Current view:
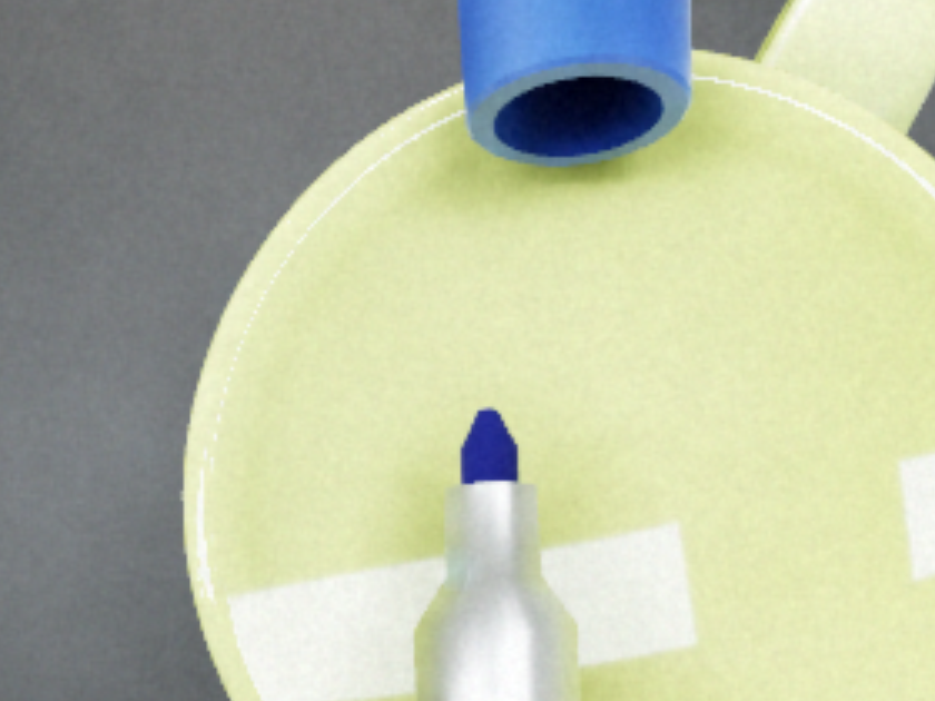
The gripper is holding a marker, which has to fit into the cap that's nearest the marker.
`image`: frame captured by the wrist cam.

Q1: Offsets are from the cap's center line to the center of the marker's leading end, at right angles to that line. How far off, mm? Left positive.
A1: 8.0 mm
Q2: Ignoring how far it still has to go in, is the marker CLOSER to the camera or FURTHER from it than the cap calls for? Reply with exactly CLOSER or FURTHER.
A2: CLOSER
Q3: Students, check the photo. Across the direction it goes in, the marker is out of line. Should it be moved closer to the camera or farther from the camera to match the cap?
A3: Farther
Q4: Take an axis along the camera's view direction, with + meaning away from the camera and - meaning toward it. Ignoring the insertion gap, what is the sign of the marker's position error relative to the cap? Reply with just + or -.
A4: -
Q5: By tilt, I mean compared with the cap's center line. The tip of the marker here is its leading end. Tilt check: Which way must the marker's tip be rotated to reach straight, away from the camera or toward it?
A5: The tip must be rotated 3° toward the camera.
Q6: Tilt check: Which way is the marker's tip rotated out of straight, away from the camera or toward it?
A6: The tip is rotated 3° away from the camera.
